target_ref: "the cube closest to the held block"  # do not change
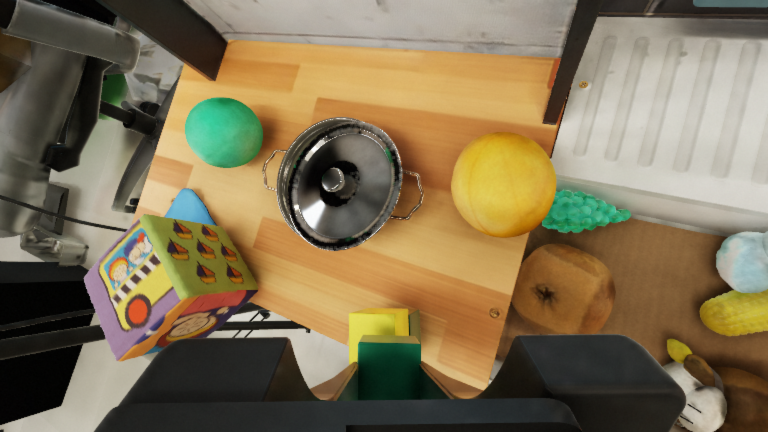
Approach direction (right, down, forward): [0.34, 0.15, 0.93]

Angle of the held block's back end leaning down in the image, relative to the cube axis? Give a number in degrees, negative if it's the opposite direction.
-5

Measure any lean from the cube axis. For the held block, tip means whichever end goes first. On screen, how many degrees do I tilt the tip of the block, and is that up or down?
5°, up

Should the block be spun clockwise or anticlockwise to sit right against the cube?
anticlockwise

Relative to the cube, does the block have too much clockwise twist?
Yes.

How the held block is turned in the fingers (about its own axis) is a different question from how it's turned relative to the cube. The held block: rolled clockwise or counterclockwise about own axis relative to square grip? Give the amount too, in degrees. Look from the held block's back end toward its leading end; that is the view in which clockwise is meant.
Clockwise, 2°
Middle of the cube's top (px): (371, 339)

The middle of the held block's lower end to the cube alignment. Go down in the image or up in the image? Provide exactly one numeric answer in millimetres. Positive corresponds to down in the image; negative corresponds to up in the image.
-9.4

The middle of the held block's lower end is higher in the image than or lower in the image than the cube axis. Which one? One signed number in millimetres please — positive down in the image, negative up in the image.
+9.4
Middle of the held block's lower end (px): (388, 363)
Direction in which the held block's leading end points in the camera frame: [0.00, 0.24, 0.97]

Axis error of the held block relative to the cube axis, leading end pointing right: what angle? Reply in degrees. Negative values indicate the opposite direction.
-20

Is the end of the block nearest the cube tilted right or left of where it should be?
left
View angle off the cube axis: 25°
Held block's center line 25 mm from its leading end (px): (388, 375)
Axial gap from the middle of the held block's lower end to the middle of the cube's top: 8.8 mm
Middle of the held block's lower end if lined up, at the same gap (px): (365, 343)
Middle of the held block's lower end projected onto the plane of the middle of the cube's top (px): (393, 359)
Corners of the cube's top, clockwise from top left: (347, 312), (394, 313), (396, 369), (348, 365)
